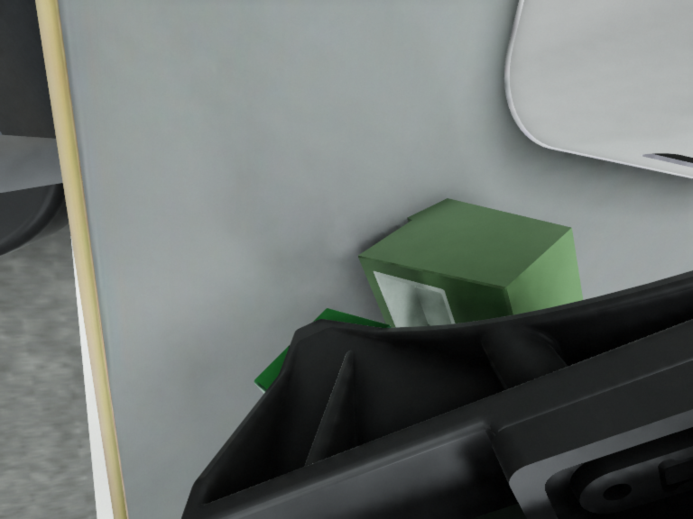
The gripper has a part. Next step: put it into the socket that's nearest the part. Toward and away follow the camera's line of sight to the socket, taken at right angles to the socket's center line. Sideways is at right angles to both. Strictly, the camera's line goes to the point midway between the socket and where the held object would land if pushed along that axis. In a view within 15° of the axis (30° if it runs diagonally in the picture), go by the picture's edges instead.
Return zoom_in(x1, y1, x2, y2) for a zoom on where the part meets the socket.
zoom_in(290, 200, 570, 480)
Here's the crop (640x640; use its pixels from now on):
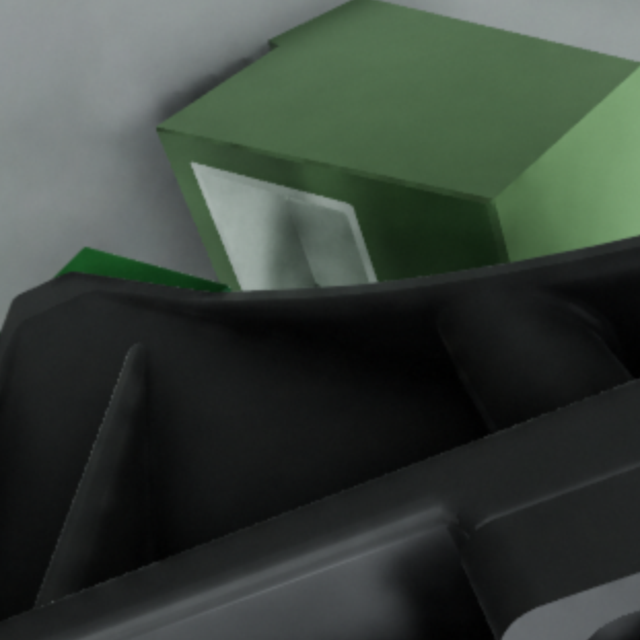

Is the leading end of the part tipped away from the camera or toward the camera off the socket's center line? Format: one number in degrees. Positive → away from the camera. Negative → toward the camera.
+1

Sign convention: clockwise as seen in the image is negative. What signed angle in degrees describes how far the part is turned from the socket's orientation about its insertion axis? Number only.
2

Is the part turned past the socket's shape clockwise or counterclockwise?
counterclockwise

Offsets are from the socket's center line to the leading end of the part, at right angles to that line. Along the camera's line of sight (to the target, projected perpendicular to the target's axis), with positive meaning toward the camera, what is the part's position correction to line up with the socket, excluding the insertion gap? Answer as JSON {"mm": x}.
{"mm": -3.0}

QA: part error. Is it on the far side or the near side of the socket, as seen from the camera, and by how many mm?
Near side, 3.0 mm

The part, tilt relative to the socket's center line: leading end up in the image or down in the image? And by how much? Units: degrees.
10 degrees up

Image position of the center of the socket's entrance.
[298, 280]

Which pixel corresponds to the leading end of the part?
[202, 346]

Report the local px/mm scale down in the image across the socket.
5.6

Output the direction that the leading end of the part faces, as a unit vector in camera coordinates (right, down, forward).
[0.65, -0.61, 0.45]

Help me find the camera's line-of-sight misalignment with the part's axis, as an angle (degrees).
70

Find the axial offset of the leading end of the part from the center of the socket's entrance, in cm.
2.33

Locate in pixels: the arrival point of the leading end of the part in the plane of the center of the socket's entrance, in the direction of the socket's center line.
[297, 267]
